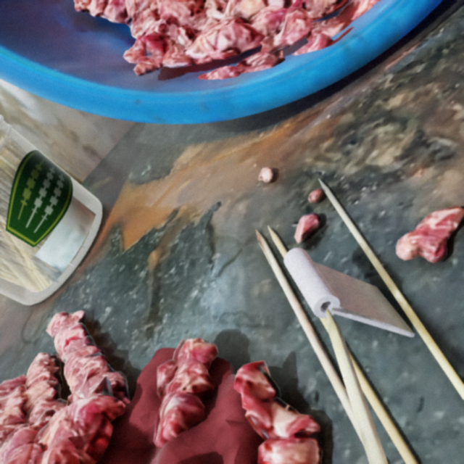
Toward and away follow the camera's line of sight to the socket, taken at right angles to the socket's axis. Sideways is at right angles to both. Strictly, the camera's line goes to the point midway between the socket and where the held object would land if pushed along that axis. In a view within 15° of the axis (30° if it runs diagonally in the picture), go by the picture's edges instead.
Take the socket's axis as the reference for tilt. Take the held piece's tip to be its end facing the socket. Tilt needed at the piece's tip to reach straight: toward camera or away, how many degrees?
Toward, 14°
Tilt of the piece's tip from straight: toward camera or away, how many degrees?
Away, 14°
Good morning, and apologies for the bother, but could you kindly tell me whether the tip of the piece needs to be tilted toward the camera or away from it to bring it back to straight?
Toward
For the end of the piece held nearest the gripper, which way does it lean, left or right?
left
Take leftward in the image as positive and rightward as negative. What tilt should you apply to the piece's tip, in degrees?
7°
